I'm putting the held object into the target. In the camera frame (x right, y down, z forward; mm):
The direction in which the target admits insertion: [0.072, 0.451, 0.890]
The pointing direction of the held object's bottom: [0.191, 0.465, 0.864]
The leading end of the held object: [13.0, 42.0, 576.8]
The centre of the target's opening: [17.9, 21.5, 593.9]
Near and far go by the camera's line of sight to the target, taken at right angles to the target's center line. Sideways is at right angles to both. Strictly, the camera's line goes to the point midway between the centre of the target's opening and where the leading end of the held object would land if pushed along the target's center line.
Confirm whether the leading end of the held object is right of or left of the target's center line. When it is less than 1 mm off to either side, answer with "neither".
Left
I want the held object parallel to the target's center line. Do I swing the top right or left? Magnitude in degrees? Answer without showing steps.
Right, 7°
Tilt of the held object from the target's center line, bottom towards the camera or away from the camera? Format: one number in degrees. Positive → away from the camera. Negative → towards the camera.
-2
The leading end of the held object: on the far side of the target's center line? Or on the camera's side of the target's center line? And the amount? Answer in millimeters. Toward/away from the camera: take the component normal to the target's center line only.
Camera's side, 25.4 mm
